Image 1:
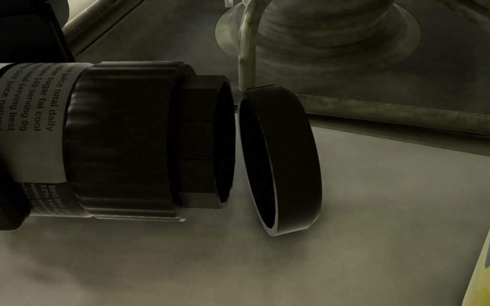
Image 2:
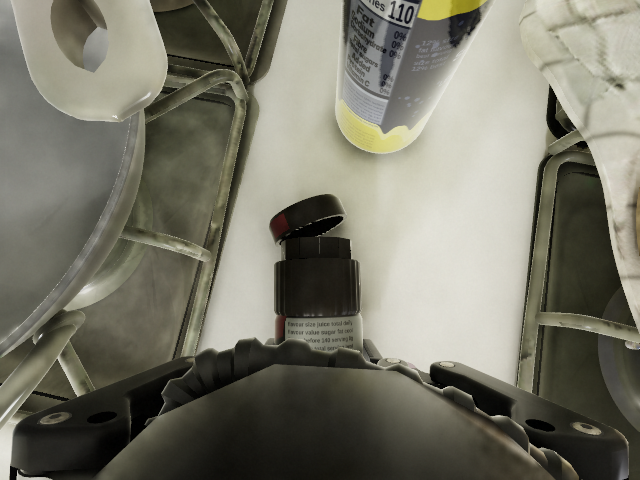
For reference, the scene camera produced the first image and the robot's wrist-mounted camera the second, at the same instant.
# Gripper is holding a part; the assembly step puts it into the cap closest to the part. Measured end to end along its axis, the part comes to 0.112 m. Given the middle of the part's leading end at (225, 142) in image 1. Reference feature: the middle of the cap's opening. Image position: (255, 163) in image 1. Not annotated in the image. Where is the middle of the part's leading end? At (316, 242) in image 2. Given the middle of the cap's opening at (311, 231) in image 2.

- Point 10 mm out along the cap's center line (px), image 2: (318, 248)

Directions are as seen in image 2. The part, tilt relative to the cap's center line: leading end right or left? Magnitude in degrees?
Right, 21°
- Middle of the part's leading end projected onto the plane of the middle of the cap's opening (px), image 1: (254, 136)
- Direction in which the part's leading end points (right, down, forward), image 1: [0.99, 0.02, -0.14]
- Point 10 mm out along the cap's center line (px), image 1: (221, 170)

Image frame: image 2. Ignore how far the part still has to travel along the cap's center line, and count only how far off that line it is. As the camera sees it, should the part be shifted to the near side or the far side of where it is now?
the far side

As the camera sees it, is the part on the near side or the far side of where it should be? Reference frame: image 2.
the near side
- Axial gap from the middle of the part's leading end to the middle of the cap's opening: 8 mm
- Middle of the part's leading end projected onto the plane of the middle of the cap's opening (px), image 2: (310, 227)
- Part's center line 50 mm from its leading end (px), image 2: (318, 344)

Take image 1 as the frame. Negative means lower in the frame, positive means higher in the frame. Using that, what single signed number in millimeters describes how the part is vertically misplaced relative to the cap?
+7 mm
